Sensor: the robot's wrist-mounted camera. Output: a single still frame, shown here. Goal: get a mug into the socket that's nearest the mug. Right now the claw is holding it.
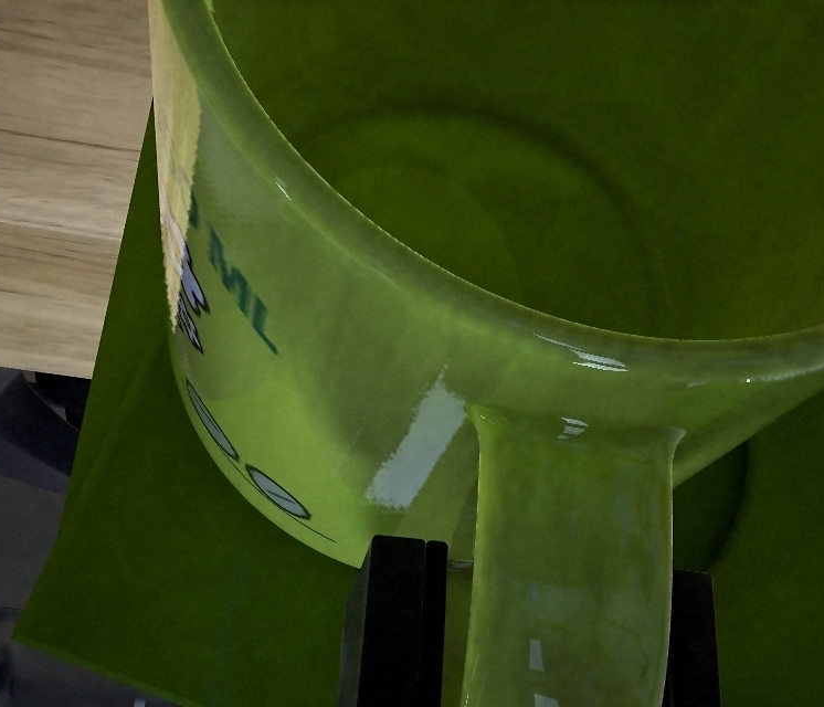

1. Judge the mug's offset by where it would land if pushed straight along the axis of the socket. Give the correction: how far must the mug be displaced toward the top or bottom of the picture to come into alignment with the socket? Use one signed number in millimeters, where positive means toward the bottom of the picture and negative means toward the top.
+11 mm

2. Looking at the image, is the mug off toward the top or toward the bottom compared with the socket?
It's off toward the top of the image.

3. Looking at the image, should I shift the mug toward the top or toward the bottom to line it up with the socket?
Shift it toward the bottom of the image.

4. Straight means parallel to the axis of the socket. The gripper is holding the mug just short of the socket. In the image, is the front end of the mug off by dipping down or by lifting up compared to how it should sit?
down

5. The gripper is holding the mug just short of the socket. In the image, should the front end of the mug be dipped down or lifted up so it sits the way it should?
up

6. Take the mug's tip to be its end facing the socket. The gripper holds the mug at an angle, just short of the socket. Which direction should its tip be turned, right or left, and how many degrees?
Right, 6 degrees

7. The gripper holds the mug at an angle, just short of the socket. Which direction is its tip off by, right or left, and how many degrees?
Left, 6 degrees

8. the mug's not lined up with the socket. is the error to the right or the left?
to the left

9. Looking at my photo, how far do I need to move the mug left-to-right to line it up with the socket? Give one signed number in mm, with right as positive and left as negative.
+21 mm
